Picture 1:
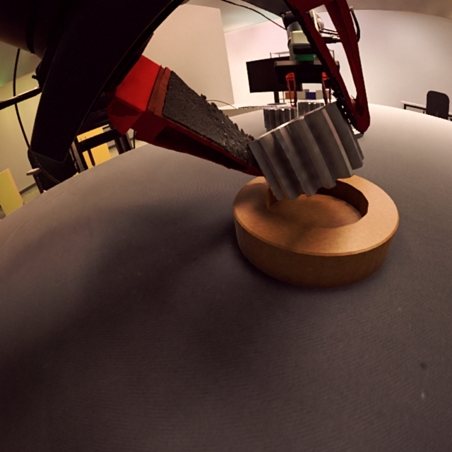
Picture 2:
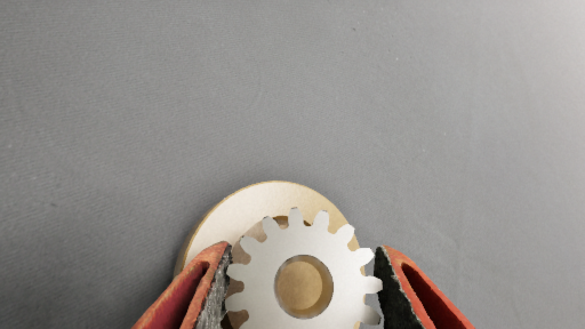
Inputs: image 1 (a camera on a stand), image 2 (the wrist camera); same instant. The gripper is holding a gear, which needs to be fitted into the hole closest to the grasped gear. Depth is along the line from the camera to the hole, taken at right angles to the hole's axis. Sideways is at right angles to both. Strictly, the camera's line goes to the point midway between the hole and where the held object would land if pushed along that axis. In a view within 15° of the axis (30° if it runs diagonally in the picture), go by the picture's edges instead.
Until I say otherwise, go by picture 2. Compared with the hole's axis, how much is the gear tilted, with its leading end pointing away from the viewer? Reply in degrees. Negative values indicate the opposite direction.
26
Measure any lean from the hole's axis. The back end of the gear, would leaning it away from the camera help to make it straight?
Yes
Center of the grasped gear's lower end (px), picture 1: (318, 175)
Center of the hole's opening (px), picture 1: (316, 196)
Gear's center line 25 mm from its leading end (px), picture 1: (291, 121)
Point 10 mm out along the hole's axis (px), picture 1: (318, 176)
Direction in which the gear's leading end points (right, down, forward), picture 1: [0.50, 0.82, 0.28]
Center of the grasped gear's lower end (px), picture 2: (299, 284)
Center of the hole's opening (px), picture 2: (286, 280)
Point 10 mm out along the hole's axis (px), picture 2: (298, 282)
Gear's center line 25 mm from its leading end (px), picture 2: (303, 285)
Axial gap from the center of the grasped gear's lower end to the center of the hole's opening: 11 mm
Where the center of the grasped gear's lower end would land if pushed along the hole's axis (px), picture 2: (286, 282)
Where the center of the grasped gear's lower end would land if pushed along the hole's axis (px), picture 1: (317, 197)
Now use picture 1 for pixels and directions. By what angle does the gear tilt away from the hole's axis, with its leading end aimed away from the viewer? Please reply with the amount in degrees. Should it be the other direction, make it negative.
-5
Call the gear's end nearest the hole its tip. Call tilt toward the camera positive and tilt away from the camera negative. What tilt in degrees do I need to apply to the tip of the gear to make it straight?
-5°
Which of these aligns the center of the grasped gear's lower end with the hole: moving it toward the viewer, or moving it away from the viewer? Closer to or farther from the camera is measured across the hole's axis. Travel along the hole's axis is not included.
Away
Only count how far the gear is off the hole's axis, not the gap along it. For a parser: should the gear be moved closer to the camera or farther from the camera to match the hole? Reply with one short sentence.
It should be moved farther from the camera.
